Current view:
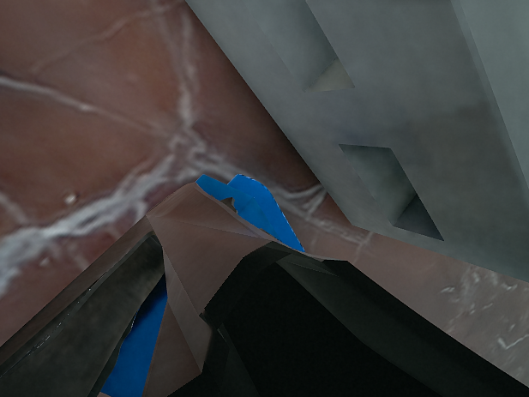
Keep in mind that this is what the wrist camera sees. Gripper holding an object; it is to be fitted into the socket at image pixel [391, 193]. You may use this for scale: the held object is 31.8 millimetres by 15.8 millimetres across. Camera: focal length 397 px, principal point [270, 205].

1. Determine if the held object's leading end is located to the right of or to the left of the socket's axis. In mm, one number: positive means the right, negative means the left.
-17.8

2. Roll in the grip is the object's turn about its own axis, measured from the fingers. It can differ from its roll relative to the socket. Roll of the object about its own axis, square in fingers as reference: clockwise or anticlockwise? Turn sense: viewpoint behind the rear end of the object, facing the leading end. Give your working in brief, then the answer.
Across its leading end, its midline runs from [258, 209] to [291, 225]
Square in the fingers, that would run from [260, 213] to [288, 221]
So it's rolled about 14° clockwise
Final answer: clockwise

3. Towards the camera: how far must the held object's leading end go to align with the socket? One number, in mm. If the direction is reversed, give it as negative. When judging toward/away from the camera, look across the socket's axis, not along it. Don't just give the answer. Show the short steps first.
Leading end at [274, 217], socket at [391, 193]
Gap along the axis ≈ 27.9 mm
Pushed straight in, it lands at [349, 129]
Its miss has a component of 25.1 px nearer to the camera
Scale that way ≈ 1.91 px/mm
Offset = 25.1 / 1.91 = 13.1 mm
Final answer: -13.1

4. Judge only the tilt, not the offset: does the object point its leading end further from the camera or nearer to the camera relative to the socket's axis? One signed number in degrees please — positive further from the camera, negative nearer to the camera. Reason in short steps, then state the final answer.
If it were straight, the object would be seen about 77° from end-on
It's seen about 73° from end-on
Its rear end leans 77 - 73 = 4° nearer to the camera, so its leading end points further from the camera
Final answer: +4

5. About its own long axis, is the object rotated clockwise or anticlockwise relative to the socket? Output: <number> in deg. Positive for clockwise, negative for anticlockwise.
+15

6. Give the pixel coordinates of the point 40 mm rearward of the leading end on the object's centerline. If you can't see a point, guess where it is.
[140, 371]

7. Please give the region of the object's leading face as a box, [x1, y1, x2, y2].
[237, 173, 306, 255]

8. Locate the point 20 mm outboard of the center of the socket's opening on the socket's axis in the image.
[346, 251]

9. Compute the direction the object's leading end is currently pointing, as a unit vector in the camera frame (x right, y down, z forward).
[0.63, -0.71, 0.31]
